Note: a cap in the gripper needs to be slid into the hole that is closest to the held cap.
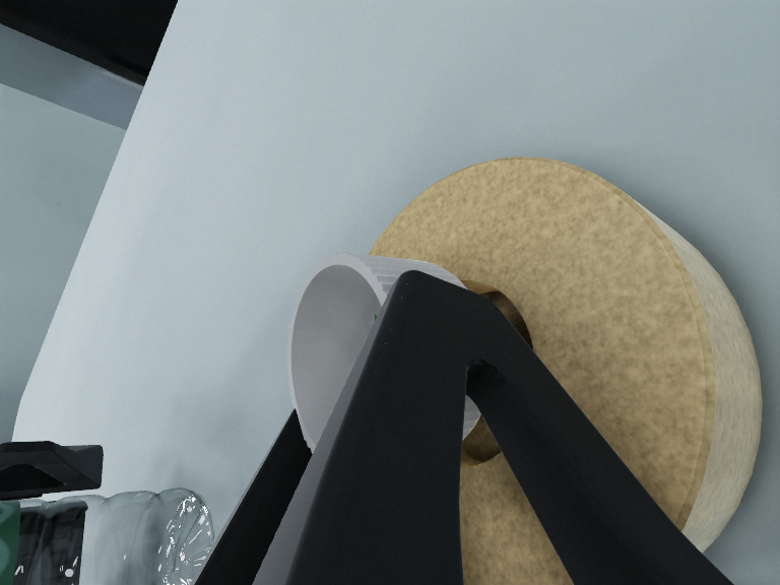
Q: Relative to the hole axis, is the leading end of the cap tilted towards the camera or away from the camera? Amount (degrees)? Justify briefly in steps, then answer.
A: If it were straight, the cap would be seen about 45° from end-on
It's seen about 49° from end-on
Its tail end leans 49 - 45 = 4° away from the camera, so its leading end points towards the camera
So: 4° towards
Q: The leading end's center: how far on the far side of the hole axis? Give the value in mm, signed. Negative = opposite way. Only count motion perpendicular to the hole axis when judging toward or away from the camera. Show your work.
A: Leading end at (423, 355), hole at (453, 369)
Gap along the axis ≈ 8.2 mm
Pushed straight in, it lands at (455, 360)
Its miss has a component of 0.9 px towards the camera
Scale that way ≈ 4.31 px/mm
Offset = 0.9 / 4.31 = 0.2 mm
So: -0.2
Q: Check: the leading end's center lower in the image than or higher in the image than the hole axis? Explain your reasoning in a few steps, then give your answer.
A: Leading end at (423, 355), hole at (453, 369)
Gap along the axis ≈ 8.2 mm
Pushed straight in, it lands at (455, 360)
Its miss has a component of 9.3 px up in the image
Scale that way ≈ 5.72 px/mm
Offset = 9.3 / 5.72 = 1.6 mm
So: Higher
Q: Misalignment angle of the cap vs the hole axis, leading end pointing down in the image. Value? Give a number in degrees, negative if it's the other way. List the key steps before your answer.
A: Leading end at (423, 355)
10 mm back along its center line: (373, 359)
If it were straight, that would be at (376, 348)
The difference has a component of 10.7 px down in the image
At about 6.63 px/mm, that's 10.7 / 6.63 = 1.6 mm
Its tail end leans asin(1.6 / 10) = 9° that way, so its leading end points up in the image
So: -9
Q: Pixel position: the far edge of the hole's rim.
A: (393, 360)
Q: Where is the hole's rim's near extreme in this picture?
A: (534, 381)
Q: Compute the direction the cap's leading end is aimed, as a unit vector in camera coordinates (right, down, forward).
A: [0.80, 0.03, 0.60]
